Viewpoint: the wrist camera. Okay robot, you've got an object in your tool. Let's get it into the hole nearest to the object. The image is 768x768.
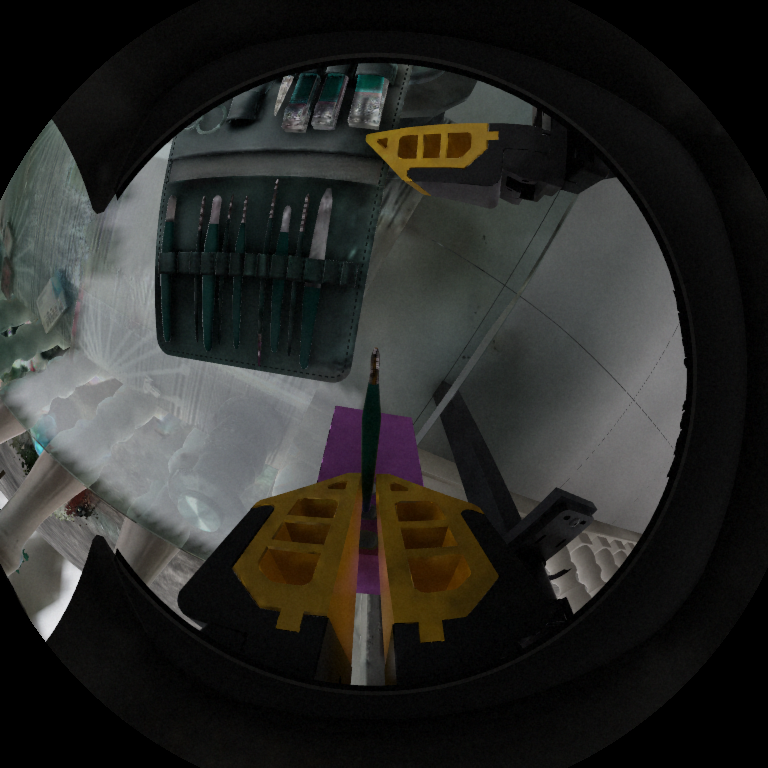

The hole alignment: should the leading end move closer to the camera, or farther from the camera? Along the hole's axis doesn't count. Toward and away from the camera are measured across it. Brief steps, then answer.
Leading end at (365, 511), hole at (365, 511)
Gap along the axis ≈ 2.2 mm
Pushed straight in, it lands at (365, 514)
Its miss has a component of 3.5 px closer to the camera
Scale that way ≈ 1.87 px/mm
Offset = 3.5 / 1.87 = 1.9 mm
So: Farther

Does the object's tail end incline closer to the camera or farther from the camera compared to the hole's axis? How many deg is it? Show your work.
Leading end at (365, 511)
50 mm back along its center line: (371, 426)
If it were straight, that would be at (392, 402)
The difference has a component of 22.5 px closer to the camera
At about 1.85 px/mm, that's 22.5 / 1.85 = 12.2 mm
Its tail end leans asin(12.2 / 50) = 14° that way, so its leading end points farther from the camera
So: 14 degrees closer

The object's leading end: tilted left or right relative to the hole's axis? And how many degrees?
4 degrees right
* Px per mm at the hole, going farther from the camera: 1.9
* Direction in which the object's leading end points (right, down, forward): [-0.08, 0.78, 0.63]
